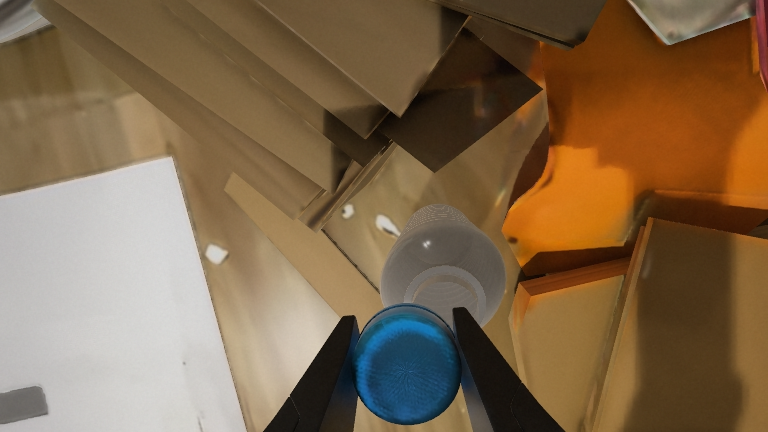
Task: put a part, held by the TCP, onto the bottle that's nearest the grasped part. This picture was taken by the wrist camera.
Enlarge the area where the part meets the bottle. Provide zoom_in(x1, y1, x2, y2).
zoom_in(280, 172, 540, 432)
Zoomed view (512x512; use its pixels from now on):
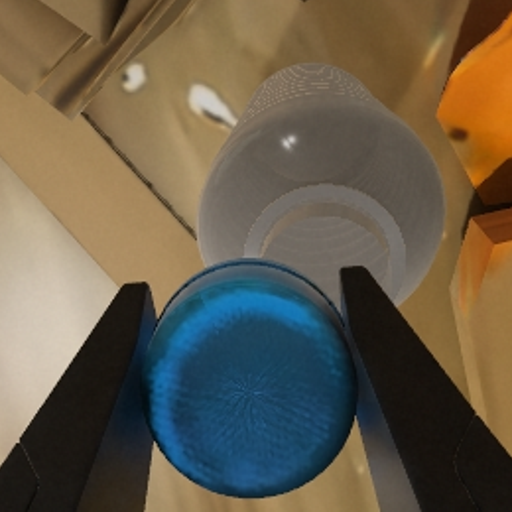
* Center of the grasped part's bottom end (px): (250, 358)
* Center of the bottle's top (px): (325, 280)
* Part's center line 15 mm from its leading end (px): (249, 389)
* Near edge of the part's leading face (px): (242, 257)
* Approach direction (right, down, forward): [0.07, -0.13, 0.99]
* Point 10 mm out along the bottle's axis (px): (329, 299)
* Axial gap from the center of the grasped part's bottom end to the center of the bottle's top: 33 mm
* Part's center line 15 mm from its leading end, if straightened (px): (249, 406)
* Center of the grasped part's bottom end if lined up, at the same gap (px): (340, 354)
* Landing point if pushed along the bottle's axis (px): (253, 284)
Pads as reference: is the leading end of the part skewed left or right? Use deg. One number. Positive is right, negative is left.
-1
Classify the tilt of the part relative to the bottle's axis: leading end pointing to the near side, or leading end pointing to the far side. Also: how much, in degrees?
Far side, 9°
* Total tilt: 9°
